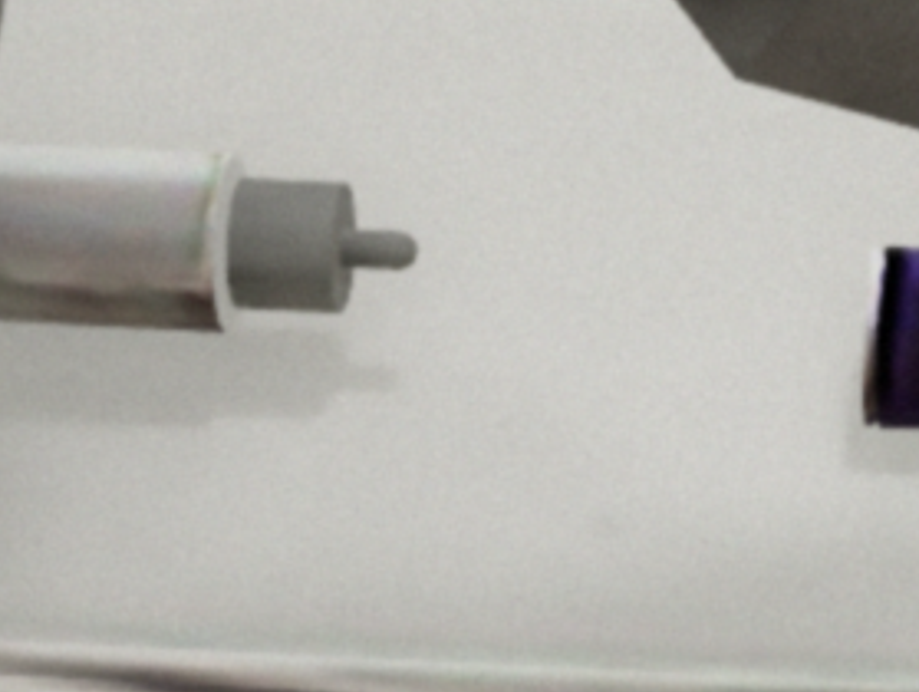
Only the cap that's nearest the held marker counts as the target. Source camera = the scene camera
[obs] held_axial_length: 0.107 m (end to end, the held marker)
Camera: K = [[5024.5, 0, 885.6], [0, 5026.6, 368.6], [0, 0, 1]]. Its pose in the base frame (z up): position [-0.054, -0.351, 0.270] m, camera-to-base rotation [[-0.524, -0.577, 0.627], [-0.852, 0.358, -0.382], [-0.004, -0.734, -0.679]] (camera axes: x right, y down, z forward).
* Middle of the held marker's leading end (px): [417, 251]
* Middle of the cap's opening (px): [869, 336]
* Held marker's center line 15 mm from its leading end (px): [209, 241]
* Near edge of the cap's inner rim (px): [865, 336]
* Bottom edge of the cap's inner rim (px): [866, 411]
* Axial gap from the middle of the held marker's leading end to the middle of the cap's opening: 32.2 mm
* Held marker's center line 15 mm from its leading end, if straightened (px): [208, 242]
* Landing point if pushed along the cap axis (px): [870, 270]
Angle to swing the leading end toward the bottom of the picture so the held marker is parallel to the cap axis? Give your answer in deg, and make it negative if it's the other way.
0
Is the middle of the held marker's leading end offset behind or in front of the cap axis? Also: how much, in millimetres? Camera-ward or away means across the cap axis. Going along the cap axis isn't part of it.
Hard to tell from this view: somewhere between 6.0 mm in front and 12.0 mm behind. I'd look again from closer, or from another side.
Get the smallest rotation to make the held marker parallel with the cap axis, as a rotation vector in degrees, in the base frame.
[1, 0, 1]
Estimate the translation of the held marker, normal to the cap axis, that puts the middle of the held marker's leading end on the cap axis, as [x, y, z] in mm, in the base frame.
[-1.3, 0.9, -4.8]
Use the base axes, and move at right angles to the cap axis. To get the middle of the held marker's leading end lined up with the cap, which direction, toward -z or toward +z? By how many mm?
4.8 mm -z
